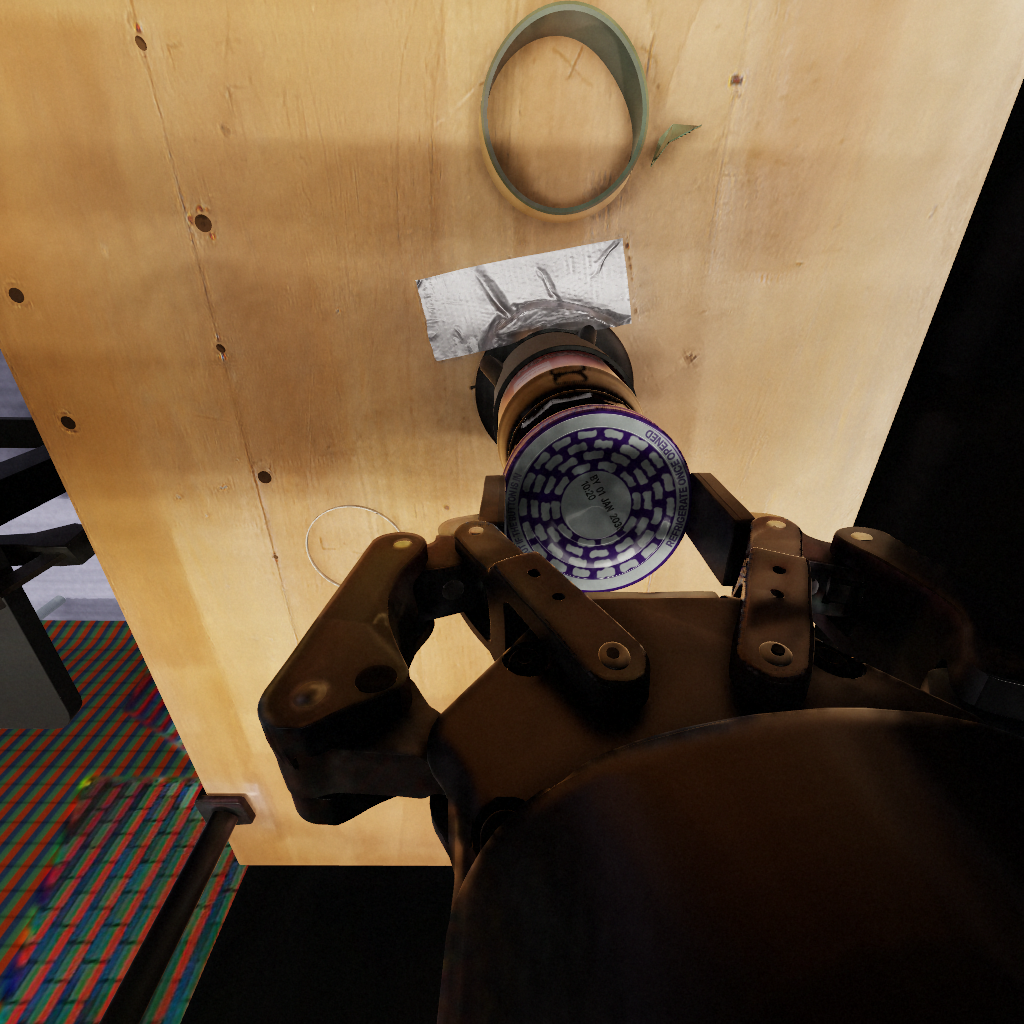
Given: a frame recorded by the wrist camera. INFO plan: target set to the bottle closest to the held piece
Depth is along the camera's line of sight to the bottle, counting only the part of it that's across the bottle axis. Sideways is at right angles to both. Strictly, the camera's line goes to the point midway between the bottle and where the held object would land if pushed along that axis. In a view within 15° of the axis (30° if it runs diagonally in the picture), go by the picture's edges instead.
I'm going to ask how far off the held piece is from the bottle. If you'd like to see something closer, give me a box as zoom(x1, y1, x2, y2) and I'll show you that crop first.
zoom(380, 330, 730, 680)
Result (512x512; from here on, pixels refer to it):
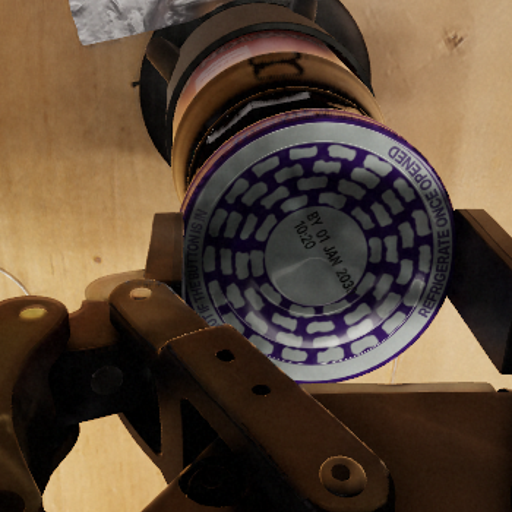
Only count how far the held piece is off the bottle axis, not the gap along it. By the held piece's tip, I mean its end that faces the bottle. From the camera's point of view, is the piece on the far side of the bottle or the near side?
The near side
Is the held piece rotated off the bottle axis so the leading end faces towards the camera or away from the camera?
away
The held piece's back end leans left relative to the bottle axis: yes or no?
no
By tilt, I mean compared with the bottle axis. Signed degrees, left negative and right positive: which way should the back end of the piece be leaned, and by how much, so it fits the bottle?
-4°
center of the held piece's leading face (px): (311, 248)
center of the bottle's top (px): (294, 202)
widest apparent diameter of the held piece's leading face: 279 px
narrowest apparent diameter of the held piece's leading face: 260 px
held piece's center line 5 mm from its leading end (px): (314, 254)
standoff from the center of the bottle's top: 33 mm
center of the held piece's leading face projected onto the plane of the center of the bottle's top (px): (293, 197)
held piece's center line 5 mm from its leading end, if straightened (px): (314, 257)
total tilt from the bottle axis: 10°
